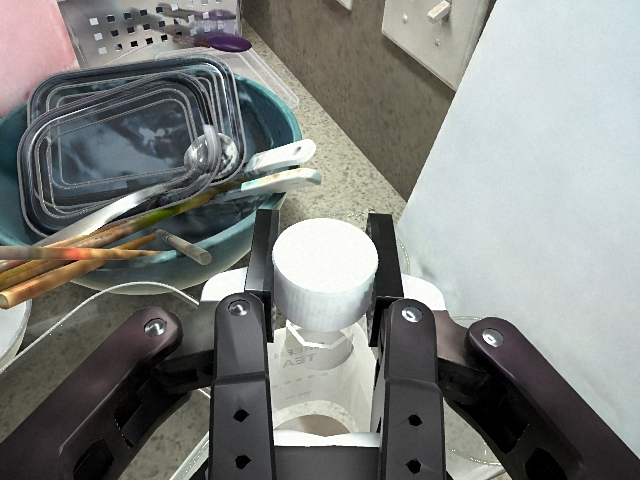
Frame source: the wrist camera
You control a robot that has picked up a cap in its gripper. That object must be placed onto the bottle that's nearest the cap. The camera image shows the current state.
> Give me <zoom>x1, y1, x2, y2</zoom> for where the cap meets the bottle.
<zoom>180, 190, 390, 400</zoom>
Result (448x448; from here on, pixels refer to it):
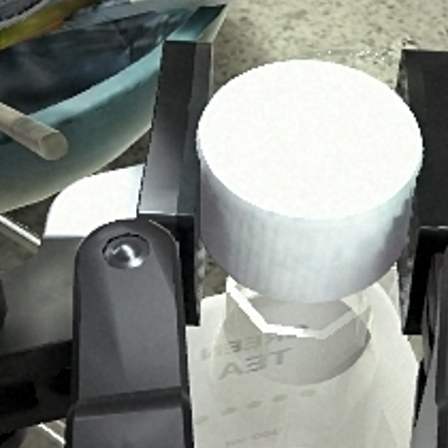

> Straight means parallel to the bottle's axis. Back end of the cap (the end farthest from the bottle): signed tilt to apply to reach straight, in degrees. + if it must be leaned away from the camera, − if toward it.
-5°

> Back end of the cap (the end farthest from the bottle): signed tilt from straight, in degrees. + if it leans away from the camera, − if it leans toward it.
5°

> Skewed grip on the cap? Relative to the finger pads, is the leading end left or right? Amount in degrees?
0 degrees

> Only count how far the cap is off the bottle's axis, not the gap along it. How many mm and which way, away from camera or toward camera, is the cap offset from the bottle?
5.0 mm toward the camera.

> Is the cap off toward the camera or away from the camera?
toward the camera

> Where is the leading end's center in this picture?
(302, 215)

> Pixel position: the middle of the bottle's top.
(301, 271)

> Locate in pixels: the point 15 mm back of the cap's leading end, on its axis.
(309, 142)

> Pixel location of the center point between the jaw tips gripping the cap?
(305, 95)

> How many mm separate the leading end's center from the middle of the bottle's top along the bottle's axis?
22.6 mm

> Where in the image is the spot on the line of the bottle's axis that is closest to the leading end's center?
(308, 188)

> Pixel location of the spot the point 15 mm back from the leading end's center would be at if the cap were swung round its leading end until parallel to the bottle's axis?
(308, 149)

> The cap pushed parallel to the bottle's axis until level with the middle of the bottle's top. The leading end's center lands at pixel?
(296, 297)
